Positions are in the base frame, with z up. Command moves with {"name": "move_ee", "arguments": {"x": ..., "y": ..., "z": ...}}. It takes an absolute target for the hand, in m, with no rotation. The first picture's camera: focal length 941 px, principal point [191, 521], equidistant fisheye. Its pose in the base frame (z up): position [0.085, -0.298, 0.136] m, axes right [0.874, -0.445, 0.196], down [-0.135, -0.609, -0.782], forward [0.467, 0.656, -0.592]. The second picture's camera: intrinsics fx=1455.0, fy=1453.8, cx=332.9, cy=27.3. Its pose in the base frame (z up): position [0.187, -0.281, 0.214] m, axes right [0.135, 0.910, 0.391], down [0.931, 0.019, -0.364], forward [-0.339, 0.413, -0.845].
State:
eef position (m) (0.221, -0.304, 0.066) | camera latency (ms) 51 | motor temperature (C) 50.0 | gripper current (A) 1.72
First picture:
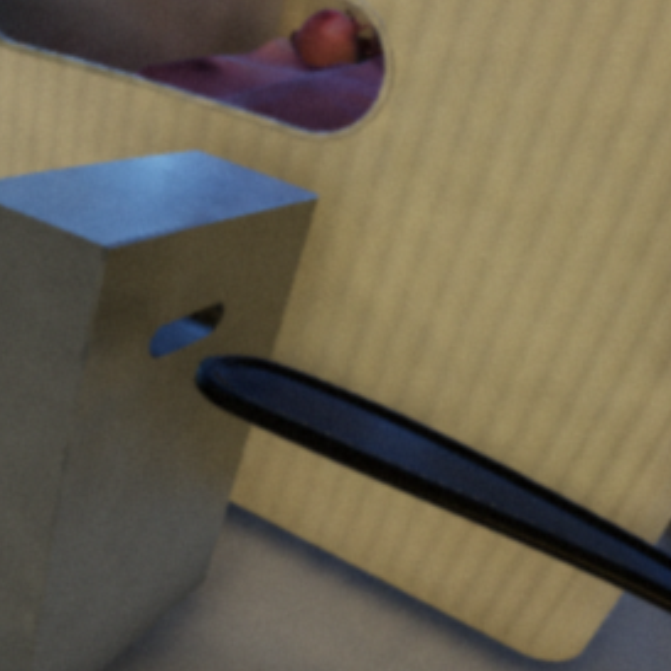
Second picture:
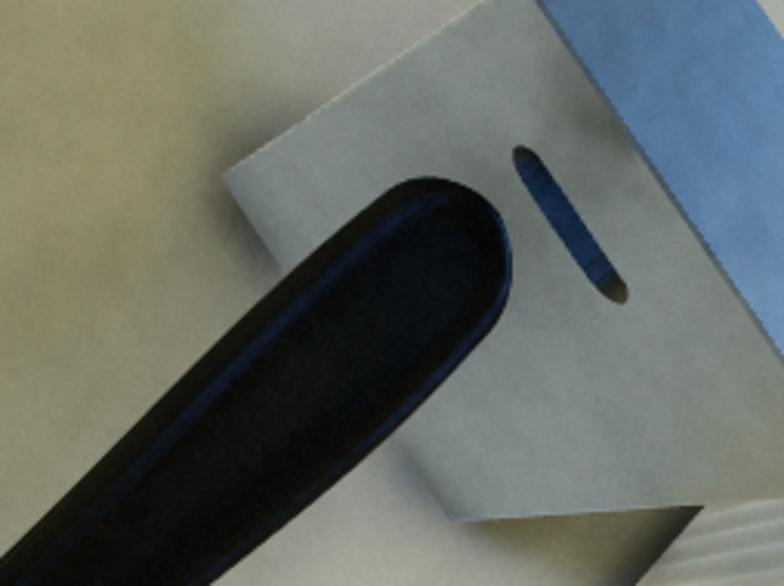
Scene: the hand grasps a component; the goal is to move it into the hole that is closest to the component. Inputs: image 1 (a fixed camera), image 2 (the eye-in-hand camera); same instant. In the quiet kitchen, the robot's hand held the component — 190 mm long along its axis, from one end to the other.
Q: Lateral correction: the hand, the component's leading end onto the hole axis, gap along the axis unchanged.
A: {"name": "move_ee", "arguments": {"x": 0.227, "y": -0.301, "z": 0.067}}
